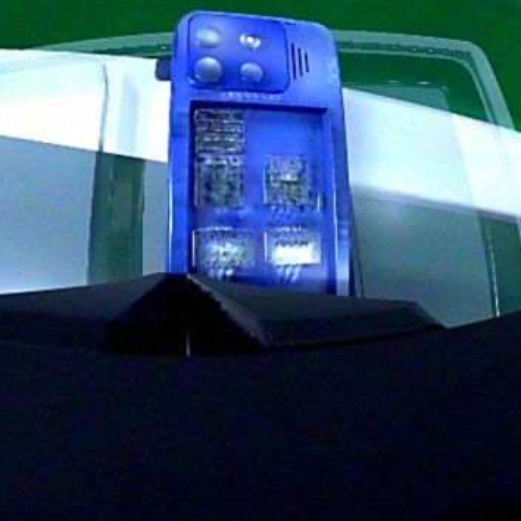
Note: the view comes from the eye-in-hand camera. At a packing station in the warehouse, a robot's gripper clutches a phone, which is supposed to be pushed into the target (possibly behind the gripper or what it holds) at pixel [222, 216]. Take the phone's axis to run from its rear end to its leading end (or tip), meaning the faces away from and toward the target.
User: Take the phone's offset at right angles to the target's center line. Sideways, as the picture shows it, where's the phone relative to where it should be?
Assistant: Too far right

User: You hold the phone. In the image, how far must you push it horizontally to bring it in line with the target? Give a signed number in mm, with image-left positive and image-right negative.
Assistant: +7.4 mm

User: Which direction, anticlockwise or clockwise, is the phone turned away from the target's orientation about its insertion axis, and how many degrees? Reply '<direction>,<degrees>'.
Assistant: clockwise,2

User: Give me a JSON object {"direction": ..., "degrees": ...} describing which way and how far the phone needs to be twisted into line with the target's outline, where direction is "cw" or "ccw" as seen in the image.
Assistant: {"direction": "ccw", "degrees": 2}

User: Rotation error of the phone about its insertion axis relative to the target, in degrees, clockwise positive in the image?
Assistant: +2

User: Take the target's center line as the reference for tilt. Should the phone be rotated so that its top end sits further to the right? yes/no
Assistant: no

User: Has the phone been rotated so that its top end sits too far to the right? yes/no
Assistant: yes

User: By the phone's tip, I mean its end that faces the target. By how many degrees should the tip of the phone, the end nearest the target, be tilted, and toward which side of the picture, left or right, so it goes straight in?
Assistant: 9° to the right

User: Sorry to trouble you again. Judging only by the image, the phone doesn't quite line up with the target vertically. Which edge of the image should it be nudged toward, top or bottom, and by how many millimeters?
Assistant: Top, 4.7 mm

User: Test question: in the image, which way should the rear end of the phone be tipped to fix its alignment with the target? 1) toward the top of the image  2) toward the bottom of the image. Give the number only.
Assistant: 1

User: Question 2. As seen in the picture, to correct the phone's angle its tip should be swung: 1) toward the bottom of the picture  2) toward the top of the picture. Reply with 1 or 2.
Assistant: 1

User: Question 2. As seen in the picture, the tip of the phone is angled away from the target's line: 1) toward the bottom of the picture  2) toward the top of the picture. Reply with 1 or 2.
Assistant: 2
